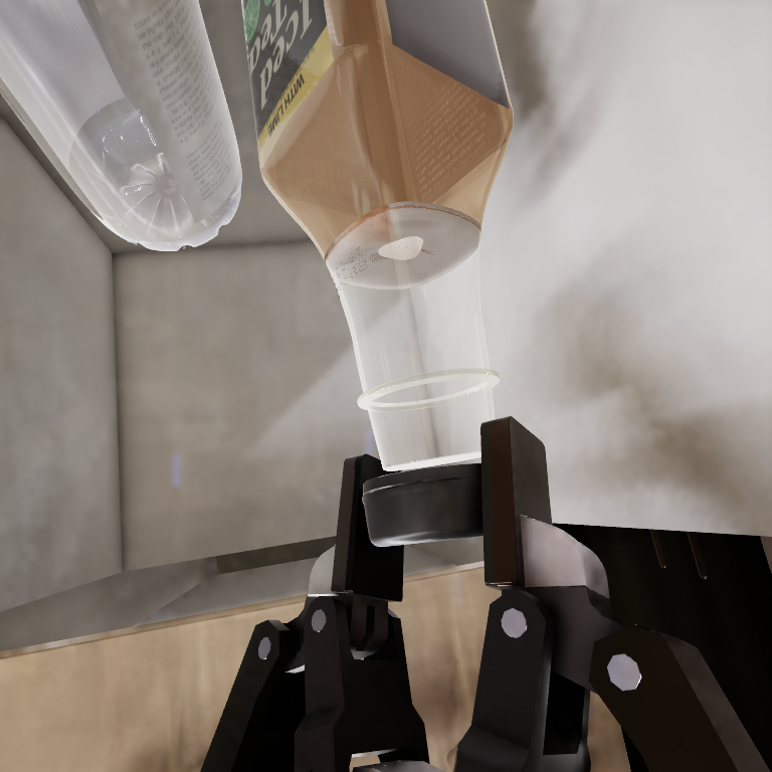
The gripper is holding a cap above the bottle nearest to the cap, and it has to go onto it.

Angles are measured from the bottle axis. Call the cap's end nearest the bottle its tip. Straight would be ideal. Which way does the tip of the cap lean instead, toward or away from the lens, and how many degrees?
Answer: Away from the lens, 4.7°
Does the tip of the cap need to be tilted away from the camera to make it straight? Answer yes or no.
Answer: no
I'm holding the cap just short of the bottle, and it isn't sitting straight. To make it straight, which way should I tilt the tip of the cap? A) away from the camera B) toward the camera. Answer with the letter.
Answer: B
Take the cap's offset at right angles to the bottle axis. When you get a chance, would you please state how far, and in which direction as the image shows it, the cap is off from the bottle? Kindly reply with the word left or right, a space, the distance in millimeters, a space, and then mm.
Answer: left 2 mm
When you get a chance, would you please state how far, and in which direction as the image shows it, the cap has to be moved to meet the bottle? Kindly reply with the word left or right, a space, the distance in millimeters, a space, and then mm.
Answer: right 2 mm
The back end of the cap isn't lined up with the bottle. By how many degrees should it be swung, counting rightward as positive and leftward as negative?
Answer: +2.1°
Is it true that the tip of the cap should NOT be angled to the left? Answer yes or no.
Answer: no
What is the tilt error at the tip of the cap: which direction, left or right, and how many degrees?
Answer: Right, 2.1°
